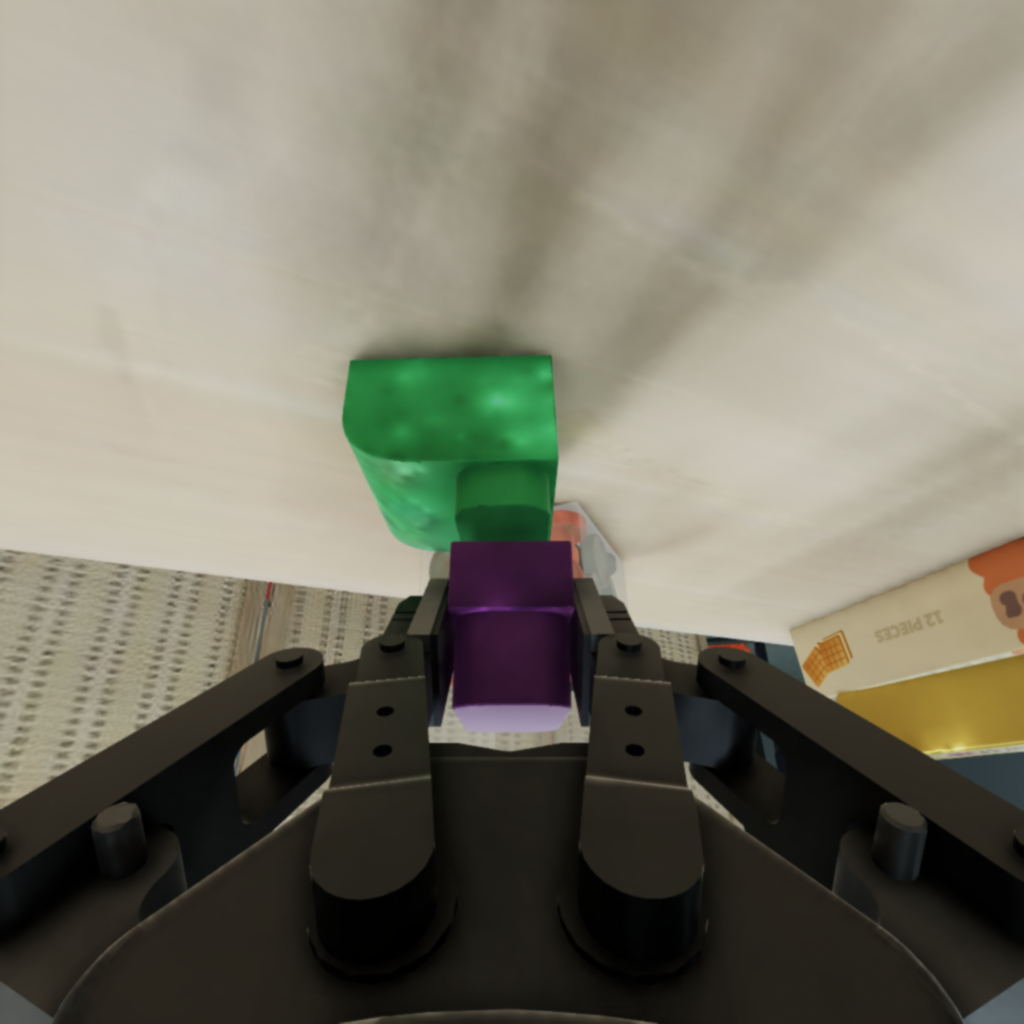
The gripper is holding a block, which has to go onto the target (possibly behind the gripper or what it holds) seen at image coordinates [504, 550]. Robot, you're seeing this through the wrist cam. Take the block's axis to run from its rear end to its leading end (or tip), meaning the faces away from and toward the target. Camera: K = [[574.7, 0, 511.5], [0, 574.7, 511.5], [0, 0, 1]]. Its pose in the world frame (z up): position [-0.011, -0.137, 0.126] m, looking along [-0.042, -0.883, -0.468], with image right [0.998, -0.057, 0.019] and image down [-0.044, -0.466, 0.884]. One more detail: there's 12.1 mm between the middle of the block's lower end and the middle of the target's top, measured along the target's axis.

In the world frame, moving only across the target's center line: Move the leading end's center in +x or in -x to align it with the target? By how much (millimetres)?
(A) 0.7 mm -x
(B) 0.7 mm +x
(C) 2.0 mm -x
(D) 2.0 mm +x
C
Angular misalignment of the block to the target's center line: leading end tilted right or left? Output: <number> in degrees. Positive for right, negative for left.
1
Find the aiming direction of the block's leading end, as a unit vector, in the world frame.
[0.02, 0.02, -1.00]
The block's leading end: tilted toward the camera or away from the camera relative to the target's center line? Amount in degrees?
1° toward
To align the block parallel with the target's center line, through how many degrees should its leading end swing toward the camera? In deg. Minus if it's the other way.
-1
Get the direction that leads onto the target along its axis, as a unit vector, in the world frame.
[0.00, 0.00, -1.00]
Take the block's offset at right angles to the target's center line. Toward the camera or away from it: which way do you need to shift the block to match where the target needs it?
Away
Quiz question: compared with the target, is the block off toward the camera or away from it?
Toward it
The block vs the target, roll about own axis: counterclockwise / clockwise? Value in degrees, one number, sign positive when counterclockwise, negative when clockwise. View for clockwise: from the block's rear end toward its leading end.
-1
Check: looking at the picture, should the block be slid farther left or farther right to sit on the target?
Farther left
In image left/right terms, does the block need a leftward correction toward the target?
Yes
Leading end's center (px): (511, 582)
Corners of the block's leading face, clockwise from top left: (450, 540), (571, 540), (554, 612), (467, 613)
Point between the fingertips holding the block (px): (511, 621)
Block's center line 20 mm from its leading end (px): (511, 649)
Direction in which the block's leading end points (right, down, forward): [-0.01, -0.89, 0.45]
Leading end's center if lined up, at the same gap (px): (505, 586)
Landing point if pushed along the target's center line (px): (510, 546)
